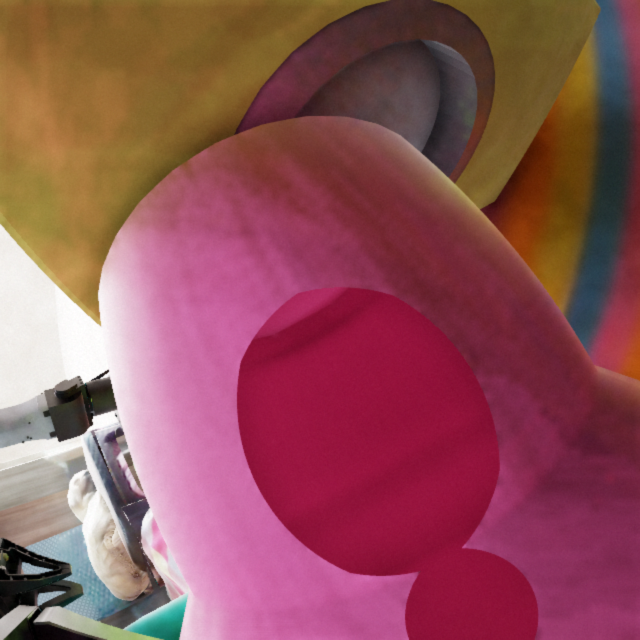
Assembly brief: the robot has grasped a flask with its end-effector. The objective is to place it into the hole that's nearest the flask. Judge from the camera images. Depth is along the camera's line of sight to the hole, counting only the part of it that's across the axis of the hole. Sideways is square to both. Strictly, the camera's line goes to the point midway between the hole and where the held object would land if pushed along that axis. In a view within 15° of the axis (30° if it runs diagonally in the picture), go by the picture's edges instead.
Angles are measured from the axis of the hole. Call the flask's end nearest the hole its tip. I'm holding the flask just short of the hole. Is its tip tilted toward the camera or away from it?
Away from the camera.
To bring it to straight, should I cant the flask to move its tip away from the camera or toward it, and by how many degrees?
Tip toward the camera, 5.9°
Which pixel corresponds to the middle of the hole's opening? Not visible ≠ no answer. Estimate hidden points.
[387, 175]
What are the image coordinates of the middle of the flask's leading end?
[276, 268]
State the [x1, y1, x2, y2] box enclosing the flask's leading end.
[114, 122, 407, 352]
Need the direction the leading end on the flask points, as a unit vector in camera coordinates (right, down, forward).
[-0.46, -0.81, 0.37]
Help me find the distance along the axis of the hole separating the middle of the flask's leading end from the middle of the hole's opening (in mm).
6
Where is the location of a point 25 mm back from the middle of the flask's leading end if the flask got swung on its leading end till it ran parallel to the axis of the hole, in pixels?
[366, 385]
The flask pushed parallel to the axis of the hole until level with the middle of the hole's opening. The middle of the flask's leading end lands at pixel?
[261, 248]
